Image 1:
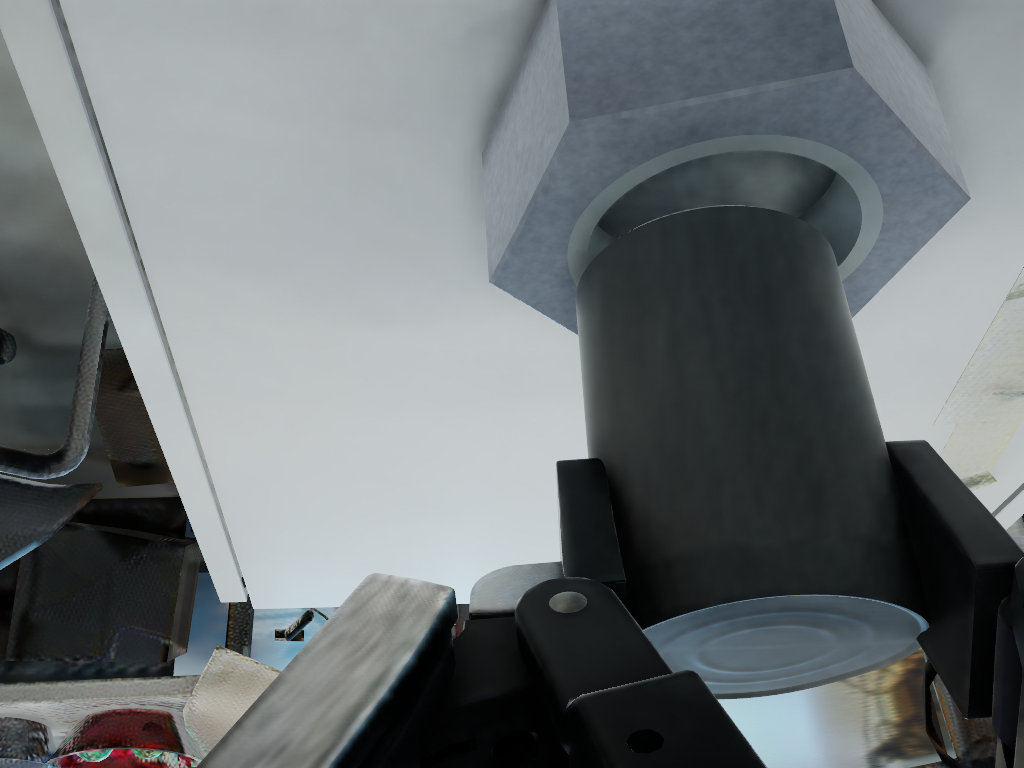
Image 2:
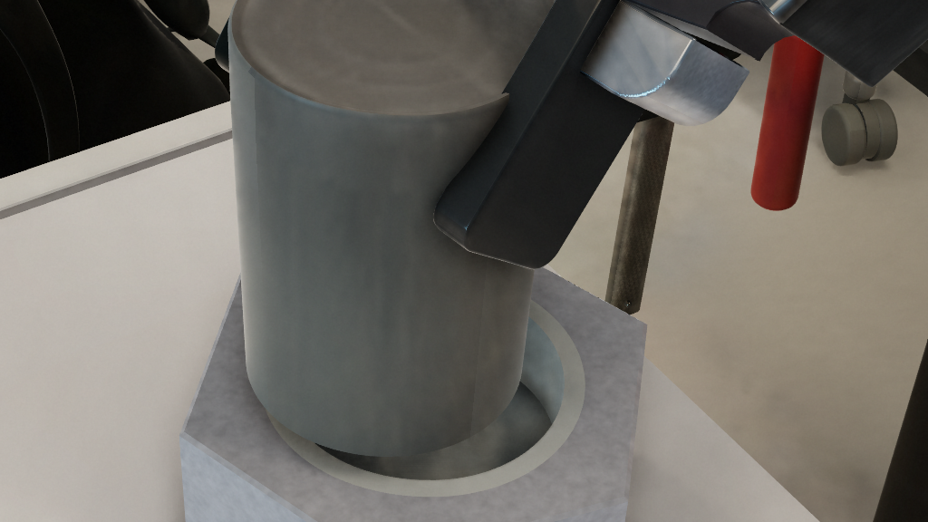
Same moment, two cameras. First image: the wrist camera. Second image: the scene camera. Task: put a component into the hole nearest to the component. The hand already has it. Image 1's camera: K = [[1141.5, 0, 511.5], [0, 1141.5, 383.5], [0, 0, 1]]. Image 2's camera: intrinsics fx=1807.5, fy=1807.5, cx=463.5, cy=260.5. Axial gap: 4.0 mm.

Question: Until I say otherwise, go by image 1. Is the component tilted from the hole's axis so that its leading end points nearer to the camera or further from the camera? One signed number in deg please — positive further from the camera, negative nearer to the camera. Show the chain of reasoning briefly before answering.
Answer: Leading end at (703, 285)
50 mm back along its center line: (752, 570)
If it were straight, that would be at (753, 571)
The difference has a component of 0.9 px nearer to the camera
At about 2.51 px/mm, that's 0.9 / 2.51 = 0.4 mm
Its back end leans asin(0.4 / 50) = 0° that way
Answer: 0

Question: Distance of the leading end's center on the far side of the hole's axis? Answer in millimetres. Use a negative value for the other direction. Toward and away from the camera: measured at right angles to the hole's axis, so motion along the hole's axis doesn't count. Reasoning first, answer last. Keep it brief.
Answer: Image 1: leading end at (703, 285), hole at (722, 244)
Image 2: leading end at (384, 360), hole at (423, 374)
Let g be the gap along the axis, d the offset away from image 1's camera, and s the offset to the right in image 1
s ≈ -4.2 mm
In image 1 it looks 5.9 mm out along the axis: 0.8 g + 0.59 d + 0.01 s = 5.9
In image 2 it looks 1.9 mm out along the axis: 0.71 g - 0.57 d - 0.4 s = 1.9
Solving: g = 4.0 mm, d = 4.6 mm
Answer: 4.6
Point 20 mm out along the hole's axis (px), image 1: (742, 348)
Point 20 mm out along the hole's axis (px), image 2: (428, 278)
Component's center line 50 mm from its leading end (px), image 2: (393, 94)
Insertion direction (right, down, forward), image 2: [-0.05, 0.76, 0.65]
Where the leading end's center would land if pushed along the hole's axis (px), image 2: (384, 378)
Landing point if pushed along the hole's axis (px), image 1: (700, 266)
